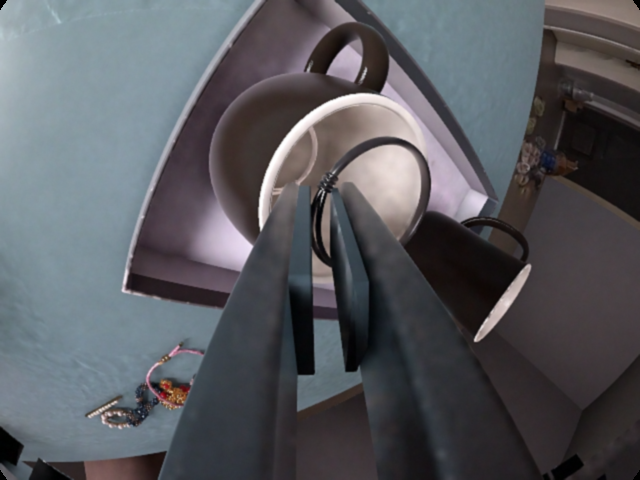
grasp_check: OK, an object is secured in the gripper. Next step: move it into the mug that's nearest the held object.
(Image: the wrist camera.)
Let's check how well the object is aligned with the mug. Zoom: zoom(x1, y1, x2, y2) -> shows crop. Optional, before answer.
zoom(170, 0, 490, 320)
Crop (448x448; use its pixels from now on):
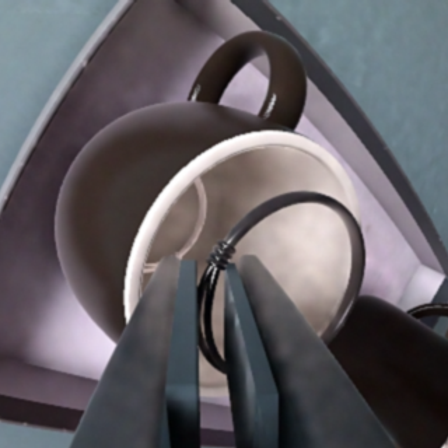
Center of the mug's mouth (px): [267, 280]
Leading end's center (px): [282, 292]
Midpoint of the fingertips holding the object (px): [210, 310]
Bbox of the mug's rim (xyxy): [139, 146, 355, 389]
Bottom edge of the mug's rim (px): [197, 387]
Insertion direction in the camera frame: [-0.50, -0.49, 0.71]
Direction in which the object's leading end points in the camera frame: [-0.48, -0.49, 0.72]
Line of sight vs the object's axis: 48°
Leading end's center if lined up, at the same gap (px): [291, 296]
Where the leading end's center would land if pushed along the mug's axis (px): [258, 276]
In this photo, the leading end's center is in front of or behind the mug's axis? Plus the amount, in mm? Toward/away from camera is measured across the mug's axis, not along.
3 mm in front
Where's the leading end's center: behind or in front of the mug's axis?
In front
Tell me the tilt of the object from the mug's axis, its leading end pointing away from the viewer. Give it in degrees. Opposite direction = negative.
1
